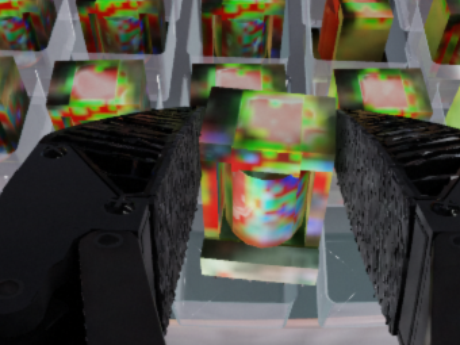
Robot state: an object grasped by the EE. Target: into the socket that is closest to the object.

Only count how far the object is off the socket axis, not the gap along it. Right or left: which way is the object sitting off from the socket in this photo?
right

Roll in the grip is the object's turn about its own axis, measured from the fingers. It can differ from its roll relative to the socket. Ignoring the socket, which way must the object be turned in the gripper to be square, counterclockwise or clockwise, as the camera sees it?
It must be turned counterclockwise in the gripper.

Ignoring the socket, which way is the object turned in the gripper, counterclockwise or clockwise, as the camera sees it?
It's turned clockwise in the gripper.

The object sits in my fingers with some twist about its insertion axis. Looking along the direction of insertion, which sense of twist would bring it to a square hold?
Counterclockwise

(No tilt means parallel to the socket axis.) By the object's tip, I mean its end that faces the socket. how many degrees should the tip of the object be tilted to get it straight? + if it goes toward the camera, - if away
-9°

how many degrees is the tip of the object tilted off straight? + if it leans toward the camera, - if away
+9°

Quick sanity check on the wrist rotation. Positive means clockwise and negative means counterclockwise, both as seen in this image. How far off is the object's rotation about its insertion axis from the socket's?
6°

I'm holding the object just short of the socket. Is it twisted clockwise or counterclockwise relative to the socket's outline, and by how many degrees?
Clockwise, 6 degrees.
